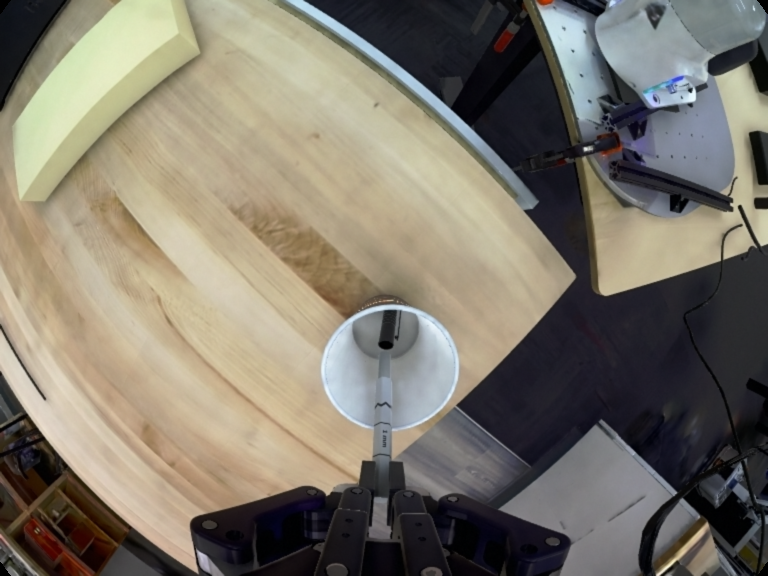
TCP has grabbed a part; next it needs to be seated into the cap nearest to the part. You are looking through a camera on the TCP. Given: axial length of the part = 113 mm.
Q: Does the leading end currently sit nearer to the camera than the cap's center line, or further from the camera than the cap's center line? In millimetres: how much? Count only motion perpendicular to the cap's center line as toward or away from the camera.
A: Nearer, 2.1 mm
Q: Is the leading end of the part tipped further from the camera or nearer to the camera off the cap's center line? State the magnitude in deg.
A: Further, 9.3°
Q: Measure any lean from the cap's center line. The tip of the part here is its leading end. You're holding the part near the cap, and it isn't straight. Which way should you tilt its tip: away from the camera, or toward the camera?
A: toward
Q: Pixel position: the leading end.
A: (384, 355)
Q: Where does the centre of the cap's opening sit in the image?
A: (385, 345)
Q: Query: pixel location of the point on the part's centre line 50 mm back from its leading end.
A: (383, 408)
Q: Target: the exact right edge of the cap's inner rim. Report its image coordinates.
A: (392, 345)
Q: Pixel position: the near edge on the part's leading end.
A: (385, 351)
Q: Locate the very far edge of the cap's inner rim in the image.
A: (385, 349)
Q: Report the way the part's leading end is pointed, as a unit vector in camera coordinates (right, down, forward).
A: [0.02, -0.53, 0.85]
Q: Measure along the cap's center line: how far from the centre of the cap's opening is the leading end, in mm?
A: 11.7 mm
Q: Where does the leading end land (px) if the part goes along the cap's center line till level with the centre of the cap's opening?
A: (386, 343)
